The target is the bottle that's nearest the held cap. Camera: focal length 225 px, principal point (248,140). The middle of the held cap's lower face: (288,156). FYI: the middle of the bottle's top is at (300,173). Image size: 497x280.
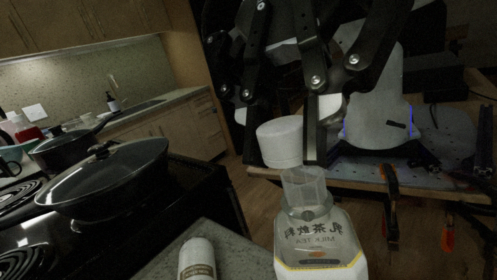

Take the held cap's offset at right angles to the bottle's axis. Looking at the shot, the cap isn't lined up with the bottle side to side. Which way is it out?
Left
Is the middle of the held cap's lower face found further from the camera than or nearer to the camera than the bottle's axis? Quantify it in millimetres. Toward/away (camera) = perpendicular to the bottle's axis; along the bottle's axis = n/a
Further, 5 mm
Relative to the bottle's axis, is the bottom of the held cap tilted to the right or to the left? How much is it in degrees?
Right, 3.2°
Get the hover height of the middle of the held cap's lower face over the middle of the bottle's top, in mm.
10 mm
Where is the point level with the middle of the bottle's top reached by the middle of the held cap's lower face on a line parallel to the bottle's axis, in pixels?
(291,170)
